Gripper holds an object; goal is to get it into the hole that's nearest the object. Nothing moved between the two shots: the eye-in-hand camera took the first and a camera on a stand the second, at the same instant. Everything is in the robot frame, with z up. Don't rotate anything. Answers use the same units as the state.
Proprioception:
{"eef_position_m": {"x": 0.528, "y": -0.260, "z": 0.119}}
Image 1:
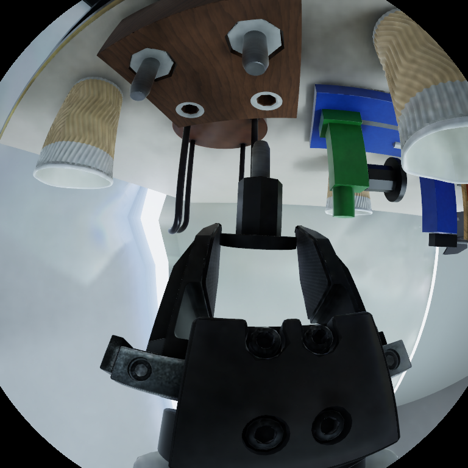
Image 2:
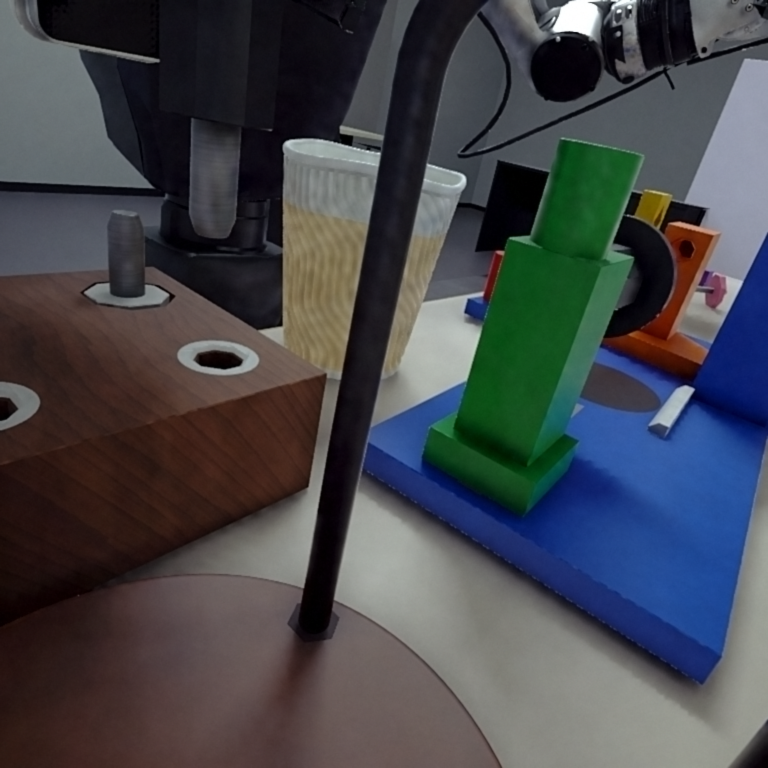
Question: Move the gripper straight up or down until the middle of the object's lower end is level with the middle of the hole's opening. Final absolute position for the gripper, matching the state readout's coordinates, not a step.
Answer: {"x": 0.528, "y": -0.260, "z": 0.088}
